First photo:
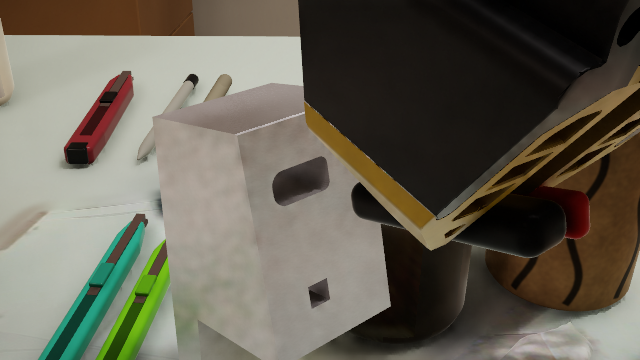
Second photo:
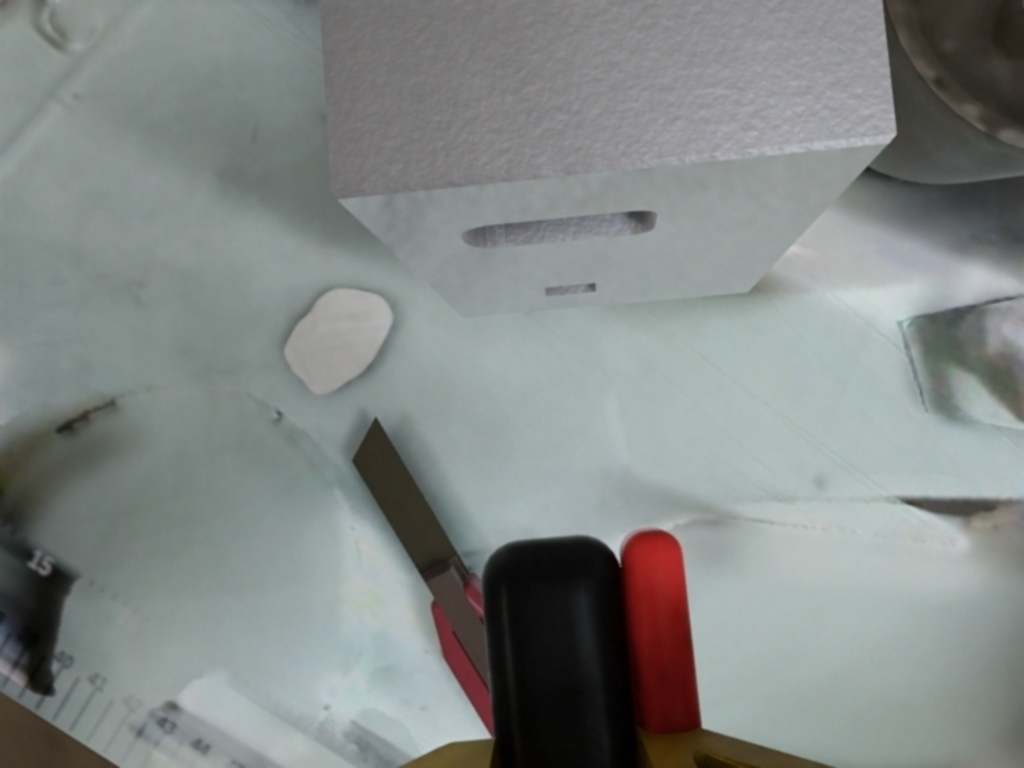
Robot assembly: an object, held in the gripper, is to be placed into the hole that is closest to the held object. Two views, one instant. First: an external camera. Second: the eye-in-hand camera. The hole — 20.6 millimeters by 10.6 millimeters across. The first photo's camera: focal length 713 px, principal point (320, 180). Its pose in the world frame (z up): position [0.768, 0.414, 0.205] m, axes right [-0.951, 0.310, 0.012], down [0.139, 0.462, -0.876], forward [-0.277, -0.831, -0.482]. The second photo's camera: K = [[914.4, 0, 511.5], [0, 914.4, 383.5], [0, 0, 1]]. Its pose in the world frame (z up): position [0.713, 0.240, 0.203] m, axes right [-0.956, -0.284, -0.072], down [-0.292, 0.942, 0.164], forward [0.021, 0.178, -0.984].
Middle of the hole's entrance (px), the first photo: (301, 181)
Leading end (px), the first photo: (374, 190)
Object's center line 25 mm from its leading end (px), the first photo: (450, 204)
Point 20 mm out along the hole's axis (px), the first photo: (346, 193)
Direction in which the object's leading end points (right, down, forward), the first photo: [-0.64, -0.12, 0.76]
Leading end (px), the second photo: (580, 534)
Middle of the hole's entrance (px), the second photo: (558, 230)
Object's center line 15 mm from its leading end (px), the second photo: (595, 688)
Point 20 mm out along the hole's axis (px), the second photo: (573, 418)
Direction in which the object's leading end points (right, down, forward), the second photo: [-0.09, -0.99, 0.12]
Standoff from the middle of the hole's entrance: 32 mm
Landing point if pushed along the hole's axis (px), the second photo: (555, 223)
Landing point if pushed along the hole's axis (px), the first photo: (299, 171)
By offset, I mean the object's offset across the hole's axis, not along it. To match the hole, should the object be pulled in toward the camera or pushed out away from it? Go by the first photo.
Pushed out
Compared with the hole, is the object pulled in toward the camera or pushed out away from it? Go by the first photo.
Pulled in
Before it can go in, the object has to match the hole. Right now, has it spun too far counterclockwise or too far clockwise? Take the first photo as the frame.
clockwise
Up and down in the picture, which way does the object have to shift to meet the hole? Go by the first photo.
Down
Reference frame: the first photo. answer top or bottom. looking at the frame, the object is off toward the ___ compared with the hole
top
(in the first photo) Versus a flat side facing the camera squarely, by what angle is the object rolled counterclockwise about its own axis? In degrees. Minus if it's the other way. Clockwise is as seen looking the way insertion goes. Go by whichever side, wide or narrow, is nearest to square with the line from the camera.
24.2
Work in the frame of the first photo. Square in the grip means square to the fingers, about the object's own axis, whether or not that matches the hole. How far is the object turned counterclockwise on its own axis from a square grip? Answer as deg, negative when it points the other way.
1.8
